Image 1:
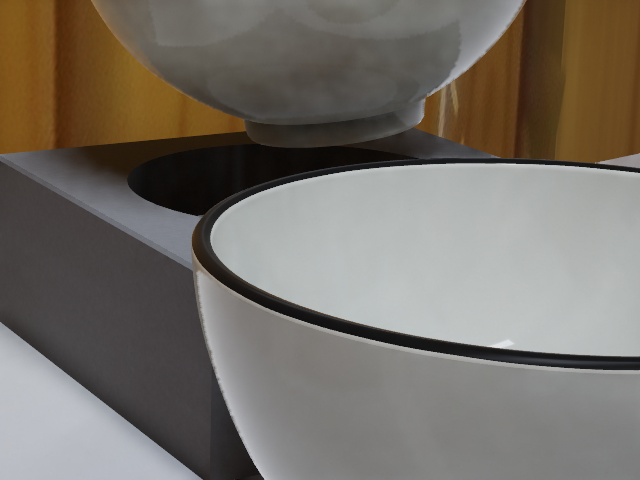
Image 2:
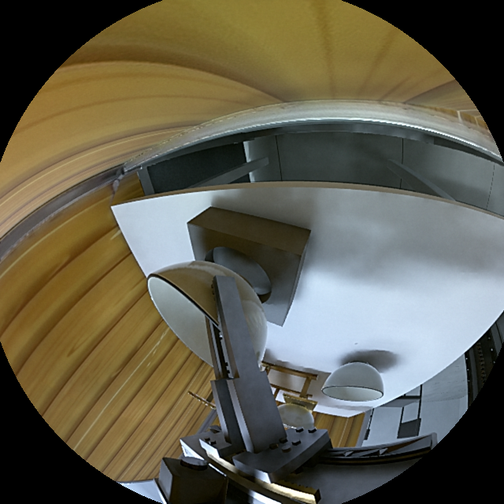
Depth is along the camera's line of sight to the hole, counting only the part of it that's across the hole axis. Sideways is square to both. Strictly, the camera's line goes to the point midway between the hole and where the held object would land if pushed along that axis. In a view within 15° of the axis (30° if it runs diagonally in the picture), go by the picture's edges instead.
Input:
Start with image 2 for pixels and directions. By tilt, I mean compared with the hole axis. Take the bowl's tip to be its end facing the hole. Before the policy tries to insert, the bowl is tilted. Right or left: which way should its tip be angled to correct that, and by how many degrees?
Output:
Left, 8 degrees

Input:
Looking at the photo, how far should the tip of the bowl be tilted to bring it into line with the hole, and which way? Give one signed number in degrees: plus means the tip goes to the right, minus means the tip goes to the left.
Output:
-8°

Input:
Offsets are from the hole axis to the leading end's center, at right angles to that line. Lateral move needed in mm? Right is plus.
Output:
-8.3 mm

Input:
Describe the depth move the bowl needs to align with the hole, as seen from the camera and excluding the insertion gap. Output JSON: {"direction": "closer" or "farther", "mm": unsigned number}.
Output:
{"direction": "farther", "mm": 5.9}
